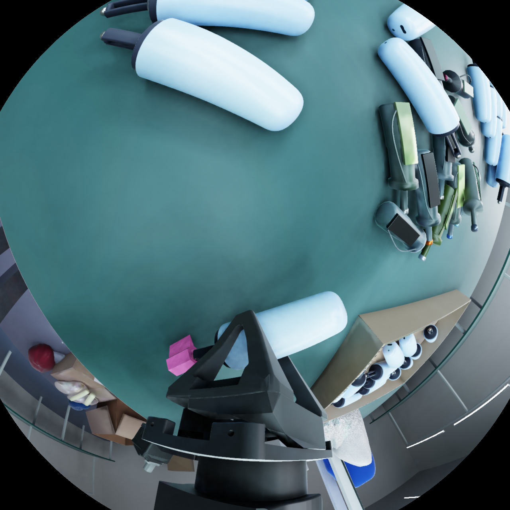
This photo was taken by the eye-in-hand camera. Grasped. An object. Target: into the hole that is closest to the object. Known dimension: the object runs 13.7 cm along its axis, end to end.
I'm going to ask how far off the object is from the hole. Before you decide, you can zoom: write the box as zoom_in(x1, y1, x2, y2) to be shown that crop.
zoom_in(140, 300, 240, 400)
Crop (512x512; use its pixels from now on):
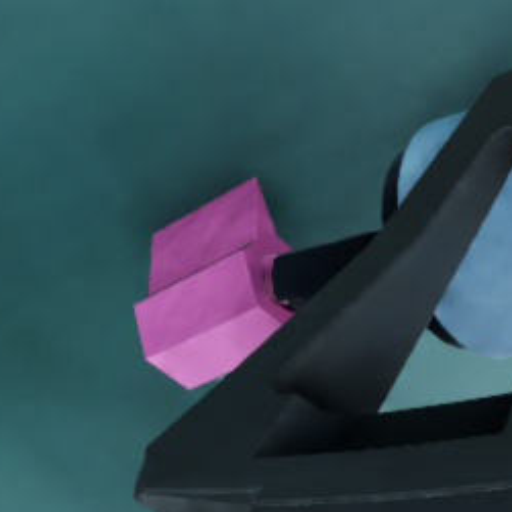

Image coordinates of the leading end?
(269, 288)

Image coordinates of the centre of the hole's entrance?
(285, 283)

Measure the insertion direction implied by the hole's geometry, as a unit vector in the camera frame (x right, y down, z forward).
[-0.82, 0.56, 0.10]

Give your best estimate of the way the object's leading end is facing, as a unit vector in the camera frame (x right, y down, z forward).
[-0.87, 0.42, 0.26]

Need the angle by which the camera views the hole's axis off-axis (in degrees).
54.8 degrees

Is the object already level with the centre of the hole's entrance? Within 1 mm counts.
Yes

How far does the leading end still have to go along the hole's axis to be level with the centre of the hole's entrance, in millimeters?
0.2 mm

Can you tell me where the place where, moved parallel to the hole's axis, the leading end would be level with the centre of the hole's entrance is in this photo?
(268, 288)

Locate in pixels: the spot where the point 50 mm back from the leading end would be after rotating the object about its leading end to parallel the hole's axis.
(490, 171)

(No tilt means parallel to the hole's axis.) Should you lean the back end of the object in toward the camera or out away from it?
away

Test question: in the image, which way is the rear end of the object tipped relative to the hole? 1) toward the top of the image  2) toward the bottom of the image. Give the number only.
2

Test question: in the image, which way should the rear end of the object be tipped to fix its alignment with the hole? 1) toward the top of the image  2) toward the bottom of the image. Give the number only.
1

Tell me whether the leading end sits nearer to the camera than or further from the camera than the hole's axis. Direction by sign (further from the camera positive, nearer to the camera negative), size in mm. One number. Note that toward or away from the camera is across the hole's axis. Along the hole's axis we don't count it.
-5.4

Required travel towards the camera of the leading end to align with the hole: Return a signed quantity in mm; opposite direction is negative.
-5.4
